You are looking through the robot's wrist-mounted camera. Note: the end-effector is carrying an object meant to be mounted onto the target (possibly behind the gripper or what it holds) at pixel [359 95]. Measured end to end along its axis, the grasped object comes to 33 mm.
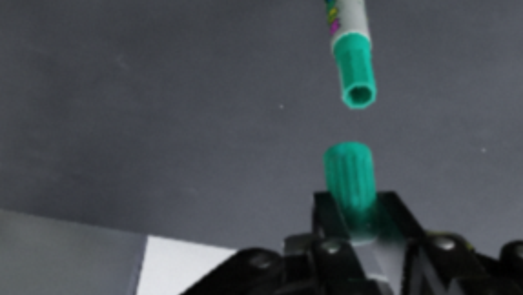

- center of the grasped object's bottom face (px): (346, 155)
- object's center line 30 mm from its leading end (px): (356, 230)
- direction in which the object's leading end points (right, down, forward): [-0.02, -0.85, 0.52]
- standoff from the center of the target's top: 26 mm
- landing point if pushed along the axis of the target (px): (340, 107)
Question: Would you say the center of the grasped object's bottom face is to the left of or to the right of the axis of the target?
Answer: left
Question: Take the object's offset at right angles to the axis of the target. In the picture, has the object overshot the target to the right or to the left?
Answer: It has overshot to the left.
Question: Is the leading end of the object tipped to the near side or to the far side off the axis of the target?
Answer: near side
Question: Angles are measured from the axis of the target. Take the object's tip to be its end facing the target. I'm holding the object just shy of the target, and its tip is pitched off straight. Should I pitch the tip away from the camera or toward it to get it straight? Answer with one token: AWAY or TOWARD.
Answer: AWAY
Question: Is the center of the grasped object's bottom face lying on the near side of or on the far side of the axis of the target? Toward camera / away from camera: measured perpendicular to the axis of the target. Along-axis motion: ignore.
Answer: far side
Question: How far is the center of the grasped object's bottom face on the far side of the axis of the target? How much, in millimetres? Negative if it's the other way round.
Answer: 4
